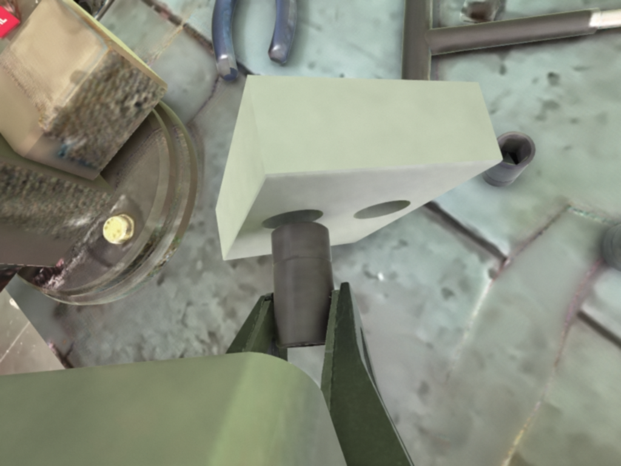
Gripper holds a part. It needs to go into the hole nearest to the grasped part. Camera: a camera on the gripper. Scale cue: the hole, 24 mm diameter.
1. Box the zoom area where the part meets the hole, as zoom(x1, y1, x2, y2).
zoom(200, 170, 390, 360)
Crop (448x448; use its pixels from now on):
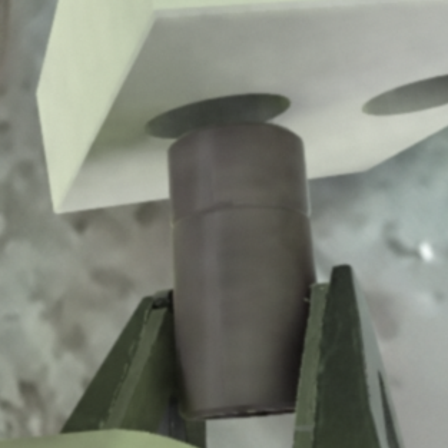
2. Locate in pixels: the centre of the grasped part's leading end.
(235, 143)
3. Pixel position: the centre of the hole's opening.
(217, 117)
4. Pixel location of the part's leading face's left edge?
(167, 149)
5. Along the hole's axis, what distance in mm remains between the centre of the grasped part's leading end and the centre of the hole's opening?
4 mm
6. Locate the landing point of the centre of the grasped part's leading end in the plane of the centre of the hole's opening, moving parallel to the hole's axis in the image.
(230, 118)
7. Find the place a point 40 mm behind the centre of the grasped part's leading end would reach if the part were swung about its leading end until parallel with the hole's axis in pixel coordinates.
(283, 393)
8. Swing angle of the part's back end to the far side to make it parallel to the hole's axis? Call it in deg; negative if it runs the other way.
8
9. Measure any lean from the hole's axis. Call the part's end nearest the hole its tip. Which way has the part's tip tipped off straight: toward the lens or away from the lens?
Away from the lens, by 8°.
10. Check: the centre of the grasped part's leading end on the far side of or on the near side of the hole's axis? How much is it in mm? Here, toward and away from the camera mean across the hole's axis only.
Far side, 2 mm
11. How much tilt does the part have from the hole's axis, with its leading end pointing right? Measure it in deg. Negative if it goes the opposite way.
7
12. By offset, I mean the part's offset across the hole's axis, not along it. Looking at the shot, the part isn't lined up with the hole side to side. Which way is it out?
Right
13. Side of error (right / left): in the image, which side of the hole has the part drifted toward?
Right
